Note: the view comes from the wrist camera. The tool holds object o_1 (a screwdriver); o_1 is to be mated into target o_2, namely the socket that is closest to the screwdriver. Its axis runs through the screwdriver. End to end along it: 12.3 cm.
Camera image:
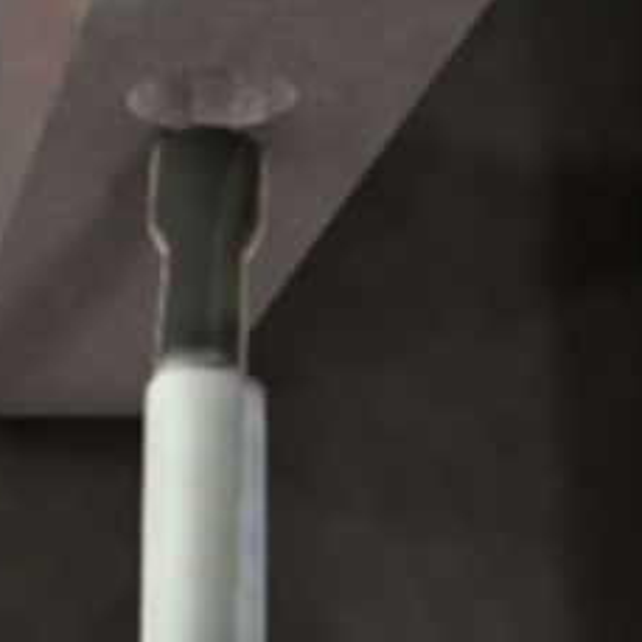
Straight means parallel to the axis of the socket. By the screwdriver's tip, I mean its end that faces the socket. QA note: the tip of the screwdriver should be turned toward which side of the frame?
Left
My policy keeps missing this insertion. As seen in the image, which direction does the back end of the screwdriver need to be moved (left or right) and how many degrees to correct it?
Right, 3 degrees
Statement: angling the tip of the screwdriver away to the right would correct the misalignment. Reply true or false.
false
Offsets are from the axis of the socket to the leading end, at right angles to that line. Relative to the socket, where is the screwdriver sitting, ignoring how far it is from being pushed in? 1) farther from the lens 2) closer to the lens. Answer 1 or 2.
1
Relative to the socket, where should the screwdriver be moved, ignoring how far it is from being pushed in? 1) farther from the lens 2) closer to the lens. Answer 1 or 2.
2
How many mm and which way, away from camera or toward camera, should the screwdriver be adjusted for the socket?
4.4 mm toward the camera.
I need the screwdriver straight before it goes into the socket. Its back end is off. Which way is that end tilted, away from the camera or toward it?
Toward the camera.
